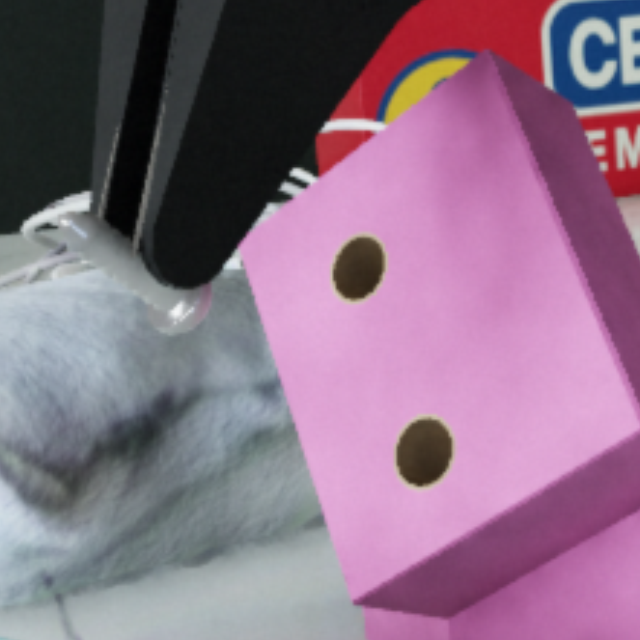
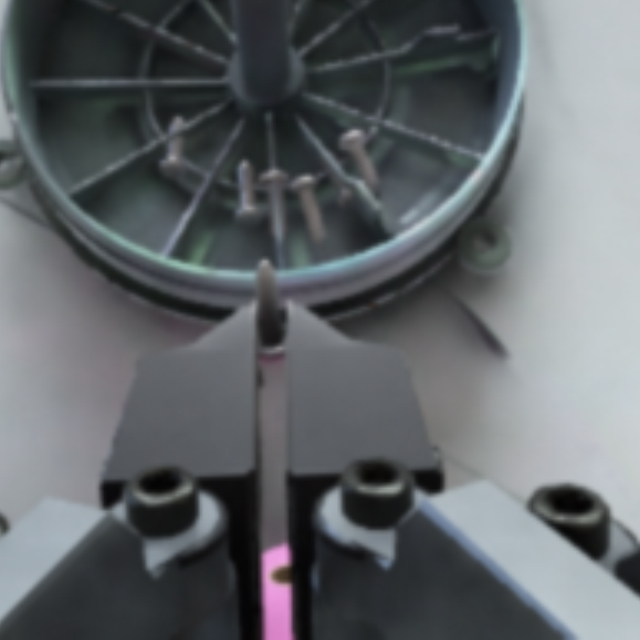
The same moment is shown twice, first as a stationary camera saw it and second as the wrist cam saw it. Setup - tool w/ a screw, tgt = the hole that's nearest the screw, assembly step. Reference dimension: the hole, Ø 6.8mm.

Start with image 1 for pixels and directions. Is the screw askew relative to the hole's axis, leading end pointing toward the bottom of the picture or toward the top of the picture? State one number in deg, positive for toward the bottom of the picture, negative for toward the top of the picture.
+12
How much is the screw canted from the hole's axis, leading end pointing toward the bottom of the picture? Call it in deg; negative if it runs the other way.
+12
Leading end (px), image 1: (190, 307)
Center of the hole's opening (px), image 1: (423, 452)
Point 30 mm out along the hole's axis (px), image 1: (213, 392)
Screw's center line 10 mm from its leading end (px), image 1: (108, 250)
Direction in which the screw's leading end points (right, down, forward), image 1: [0.55, 0.37, 0.75]
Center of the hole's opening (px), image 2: (293, 574)
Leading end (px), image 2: (273, 359)
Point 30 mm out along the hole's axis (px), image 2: (276, 379)
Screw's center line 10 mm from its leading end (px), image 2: (267, 295)
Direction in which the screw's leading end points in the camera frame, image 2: [0.08, 0.97, 0.22]
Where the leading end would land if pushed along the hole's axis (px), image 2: (293, 593)
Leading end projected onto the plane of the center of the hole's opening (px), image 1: (435, 390)
